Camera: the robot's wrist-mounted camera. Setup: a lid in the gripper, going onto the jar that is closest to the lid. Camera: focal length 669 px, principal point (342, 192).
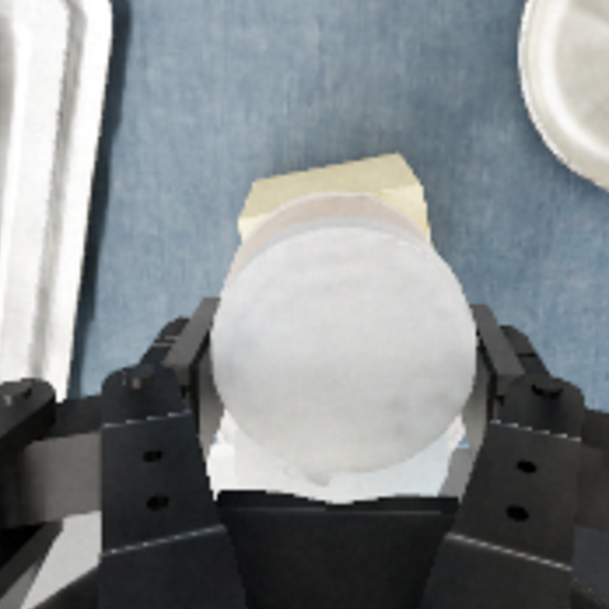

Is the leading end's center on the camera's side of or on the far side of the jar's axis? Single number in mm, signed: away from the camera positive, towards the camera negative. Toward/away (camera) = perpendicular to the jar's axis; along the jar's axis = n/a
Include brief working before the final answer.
Leading end at (344, 335), jar at (342, 456)
Gap along the axis ≈ 2.3 mm
Pushed straight on, it lands at (343, 330)
Its miss has a component of 124.9 px towards the camera
Scale that way ≈ 4.16 px/mm
Offset = 124.9 / 4.16 = 30.0 mm
Final answer: -30.0

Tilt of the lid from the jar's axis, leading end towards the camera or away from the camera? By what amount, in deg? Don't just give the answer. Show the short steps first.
If it were straight, the lid would be seen about 26° from end-on
It's seen about 25° from end-on
Its tail end leans 26 - 25 = 1° towards the camera, so its leading end points away from the camera
Final answer: away, 1 degree
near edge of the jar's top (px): (333, 356)
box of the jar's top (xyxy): [232, 355, 450, 549]
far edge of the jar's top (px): (349, 548)
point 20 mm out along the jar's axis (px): (346, 520)
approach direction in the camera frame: [-0.04, -0.23, 0.97]
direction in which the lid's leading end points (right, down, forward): [0.01, -0.22, 0.97]
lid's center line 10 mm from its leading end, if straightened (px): (346, 358)
